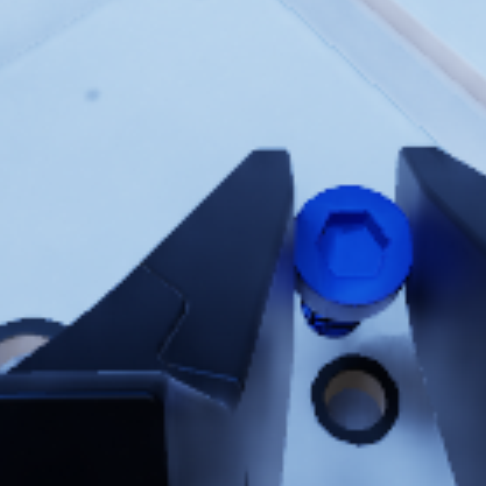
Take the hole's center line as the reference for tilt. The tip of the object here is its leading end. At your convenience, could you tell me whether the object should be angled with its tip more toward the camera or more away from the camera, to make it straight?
Toward
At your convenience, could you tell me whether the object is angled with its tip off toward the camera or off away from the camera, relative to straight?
Away
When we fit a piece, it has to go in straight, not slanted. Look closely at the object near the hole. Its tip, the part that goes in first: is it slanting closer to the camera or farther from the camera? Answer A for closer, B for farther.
B
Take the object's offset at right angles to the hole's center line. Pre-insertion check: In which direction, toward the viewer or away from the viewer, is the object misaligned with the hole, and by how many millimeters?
Away from the viewer, 5 mm
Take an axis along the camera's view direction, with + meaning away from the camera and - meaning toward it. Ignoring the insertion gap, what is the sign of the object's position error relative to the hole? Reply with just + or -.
+
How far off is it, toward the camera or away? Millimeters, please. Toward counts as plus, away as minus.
-5 mm
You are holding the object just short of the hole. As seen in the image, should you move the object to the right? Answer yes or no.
Yes
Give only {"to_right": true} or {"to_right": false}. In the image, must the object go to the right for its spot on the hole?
{"to_right": true}
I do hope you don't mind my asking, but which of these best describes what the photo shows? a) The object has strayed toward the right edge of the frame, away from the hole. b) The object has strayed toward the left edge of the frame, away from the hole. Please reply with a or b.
b
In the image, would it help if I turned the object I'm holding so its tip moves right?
Yes
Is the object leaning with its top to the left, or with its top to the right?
Top to the right
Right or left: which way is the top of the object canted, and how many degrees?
Right, 3 degrees
